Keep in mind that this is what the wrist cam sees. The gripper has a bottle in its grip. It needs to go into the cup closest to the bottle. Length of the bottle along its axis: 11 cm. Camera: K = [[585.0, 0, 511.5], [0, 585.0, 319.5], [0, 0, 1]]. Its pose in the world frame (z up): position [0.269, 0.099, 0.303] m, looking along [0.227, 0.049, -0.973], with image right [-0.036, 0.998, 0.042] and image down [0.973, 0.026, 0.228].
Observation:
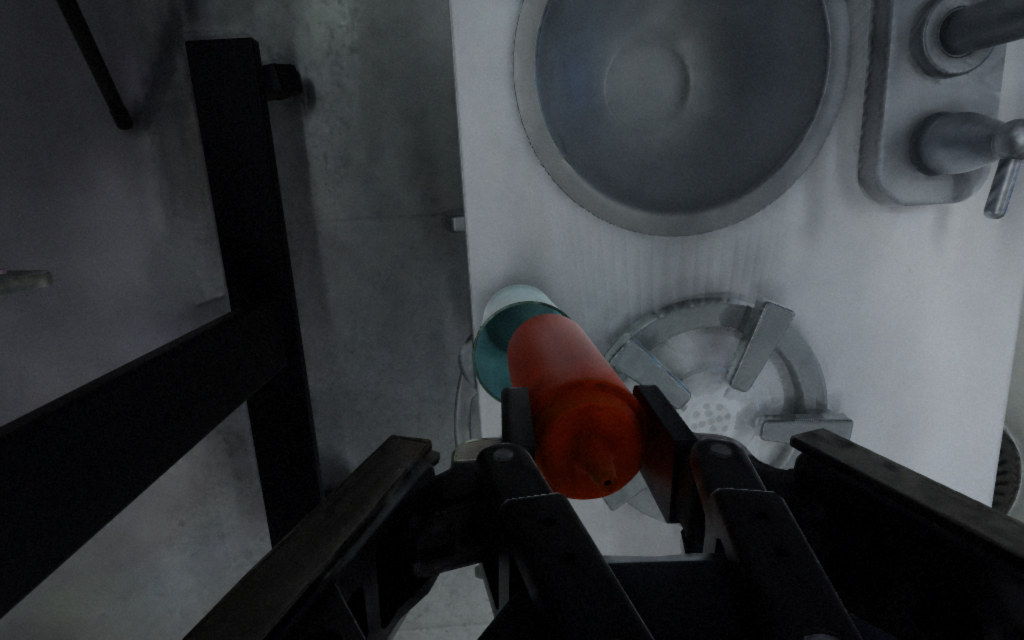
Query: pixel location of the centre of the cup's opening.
(528, 356)
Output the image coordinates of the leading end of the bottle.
(548, 353)
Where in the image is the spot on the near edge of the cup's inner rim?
(513, 306)
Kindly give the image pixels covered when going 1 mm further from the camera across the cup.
2.3
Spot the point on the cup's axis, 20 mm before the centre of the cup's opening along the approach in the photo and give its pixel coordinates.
(532, 371)
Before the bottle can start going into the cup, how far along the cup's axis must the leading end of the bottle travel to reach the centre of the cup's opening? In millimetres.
6 mm
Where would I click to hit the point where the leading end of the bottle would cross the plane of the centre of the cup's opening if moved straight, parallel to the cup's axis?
(546, 349)
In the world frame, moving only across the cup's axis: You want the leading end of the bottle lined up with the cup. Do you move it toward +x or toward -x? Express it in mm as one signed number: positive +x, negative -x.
3
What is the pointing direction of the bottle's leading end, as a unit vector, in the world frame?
[0.00, -0.02, -1.00]
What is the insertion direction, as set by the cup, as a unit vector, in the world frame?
[0.00, 0.00, -1.00]
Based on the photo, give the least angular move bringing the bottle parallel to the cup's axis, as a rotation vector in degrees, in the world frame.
[1, 0, 0]
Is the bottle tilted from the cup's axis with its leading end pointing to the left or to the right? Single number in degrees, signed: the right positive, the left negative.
-1
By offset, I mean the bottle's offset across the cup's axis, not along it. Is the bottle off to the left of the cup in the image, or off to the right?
It's off to the right.
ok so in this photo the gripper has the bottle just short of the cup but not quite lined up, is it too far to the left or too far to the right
too far to the right
